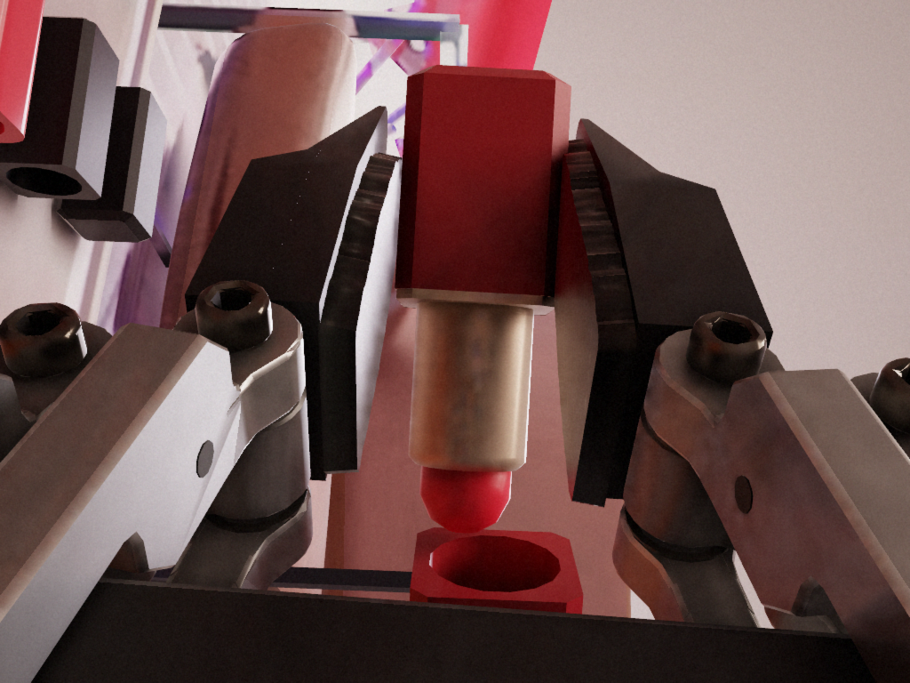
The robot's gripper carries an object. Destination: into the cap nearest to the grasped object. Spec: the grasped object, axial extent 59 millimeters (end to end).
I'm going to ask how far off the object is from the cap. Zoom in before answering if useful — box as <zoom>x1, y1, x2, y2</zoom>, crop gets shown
<zoom>280, 170, 730, 620</zoom>
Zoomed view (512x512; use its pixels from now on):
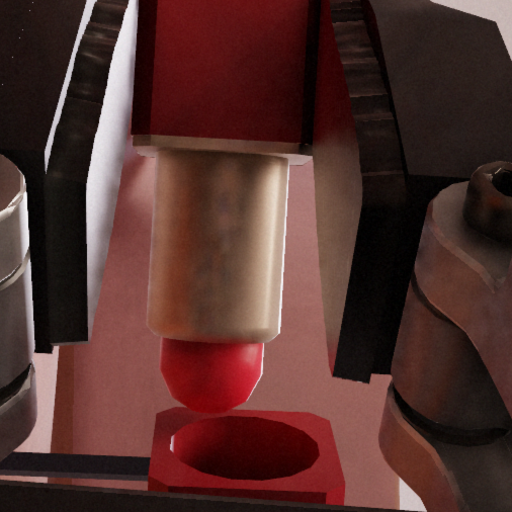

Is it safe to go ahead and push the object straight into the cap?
Not yet. Tilt the object's back end 14° towards the camera, pivoting on its leading end. Move the object 4.3 mm right and 4.9 mm towards the camera. Then slide it straight in.
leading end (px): [208, 410]
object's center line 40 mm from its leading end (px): [227, 67]
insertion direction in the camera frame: [-0.04, 0.98, 0.20]
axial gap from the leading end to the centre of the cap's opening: 2.0 mm
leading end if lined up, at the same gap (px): [245, 429]
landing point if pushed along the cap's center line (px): [207, 426]
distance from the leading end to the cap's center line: 6.5 mm
